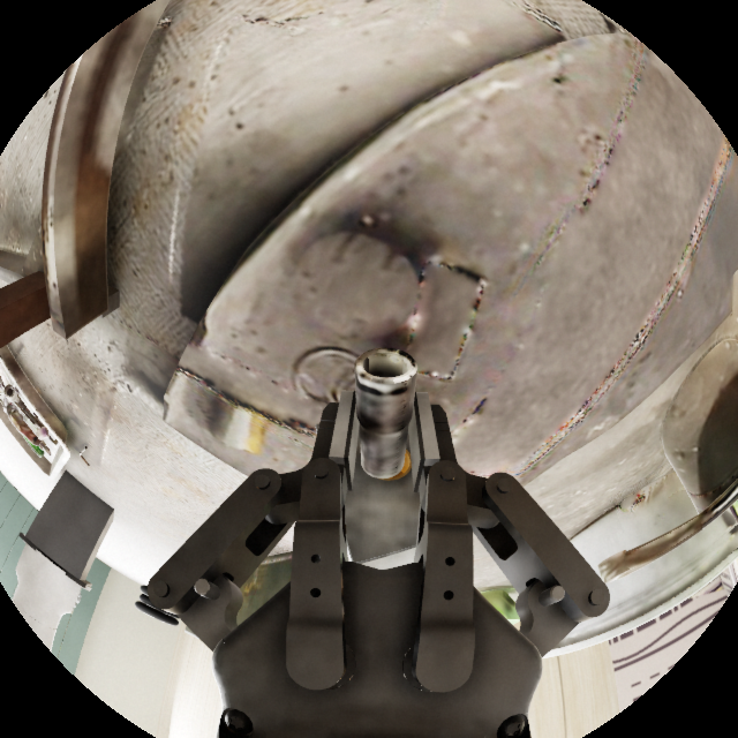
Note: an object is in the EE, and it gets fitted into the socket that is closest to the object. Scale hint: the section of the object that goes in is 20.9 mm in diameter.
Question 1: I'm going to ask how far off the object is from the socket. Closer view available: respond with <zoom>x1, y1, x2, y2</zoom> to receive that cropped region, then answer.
<zoom>230, 330, 470, 570</zoom>
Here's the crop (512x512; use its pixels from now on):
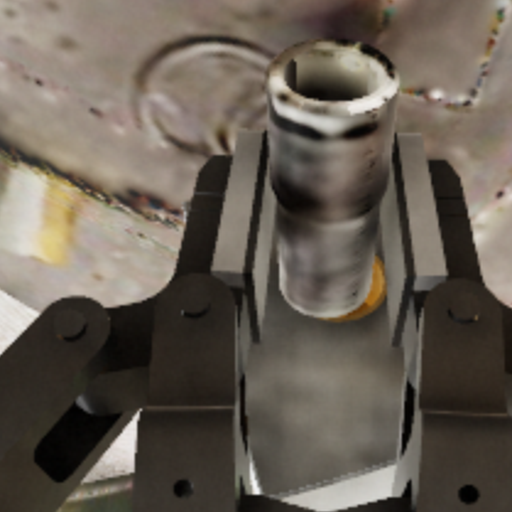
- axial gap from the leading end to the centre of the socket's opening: 4.6 mm
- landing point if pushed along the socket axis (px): (325, 295)
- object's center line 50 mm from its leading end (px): (331, 109)
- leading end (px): (325, 283)
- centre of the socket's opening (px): (337, 279)
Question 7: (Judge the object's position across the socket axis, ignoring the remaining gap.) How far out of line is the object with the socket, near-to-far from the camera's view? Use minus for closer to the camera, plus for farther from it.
-5.0 mm
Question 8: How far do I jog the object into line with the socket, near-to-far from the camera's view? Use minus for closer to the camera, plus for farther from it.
+5.0 mm
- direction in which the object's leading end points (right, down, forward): [0.01, 0.82, 0.57]
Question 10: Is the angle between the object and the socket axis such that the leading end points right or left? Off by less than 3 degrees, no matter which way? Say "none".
none
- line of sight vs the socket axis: 39 degrees
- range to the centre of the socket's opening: 15.3 cm
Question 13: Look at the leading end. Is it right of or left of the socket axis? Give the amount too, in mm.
left, 2.9 mm
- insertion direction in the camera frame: [0.02, 0.84, 0.55]
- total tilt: 1 degree
